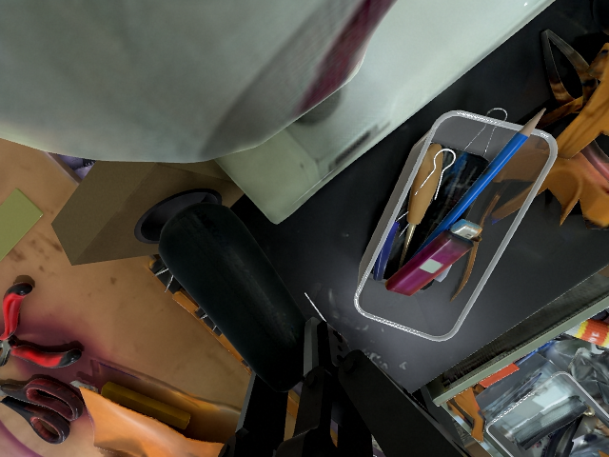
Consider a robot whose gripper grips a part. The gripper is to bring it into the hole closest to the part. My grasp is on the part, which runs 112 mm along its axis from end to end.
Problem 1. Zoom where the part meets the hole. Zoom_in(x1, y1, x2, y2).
zoom_in(30, 127, 360, 457)
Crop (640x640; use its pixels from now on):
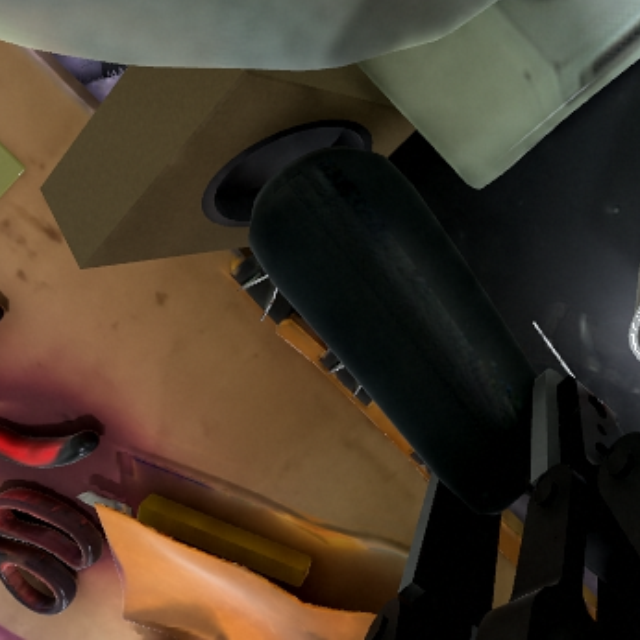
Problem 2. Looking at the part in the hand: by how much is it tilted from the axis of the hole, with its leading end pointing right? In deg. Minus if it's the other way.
-4
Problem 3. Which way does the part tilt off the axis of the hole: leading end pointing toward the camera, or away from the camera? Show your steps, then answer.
If it were straight, the part would be seen about 65° from end-on
It's seen about 57° from end-on
Its rear end leans 65 - 57 = 8° toward the camera, so its leading end points away from the camera
Answer: away
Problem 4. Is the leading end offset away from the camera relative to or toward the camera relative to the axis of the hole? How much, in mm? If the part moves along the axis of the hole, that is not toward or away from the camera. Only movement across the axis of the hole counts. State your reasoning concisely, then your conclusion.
Leading end at (313, 189), hole at (295, 176)
Gap along the axis ≈ 11.4 mm
Pushed straight in, it lands at (296, 163)
Its miss has a component of 11.2 px toward the camera
Scale that way ≈ 1.4 px/mm
Offset = 11.2 / 1.4 = 8.0 mm
Answer: toward, 8.0 mm
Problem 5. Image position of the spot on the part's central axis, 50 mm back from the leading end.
(398, 302)
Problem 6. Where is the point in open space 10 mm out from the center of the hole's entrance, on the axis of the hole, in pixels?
(309, 198)
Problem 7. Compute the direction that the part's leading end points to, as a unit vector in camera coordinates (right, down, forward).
[-0.65, -0.70, 0.29]
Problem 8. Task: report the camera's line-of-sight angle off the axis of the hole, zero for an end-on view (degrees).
63°
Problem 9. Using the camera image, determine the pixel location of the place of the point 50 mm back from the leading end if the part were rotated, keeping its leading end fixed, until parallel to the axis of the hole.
(392, 312)
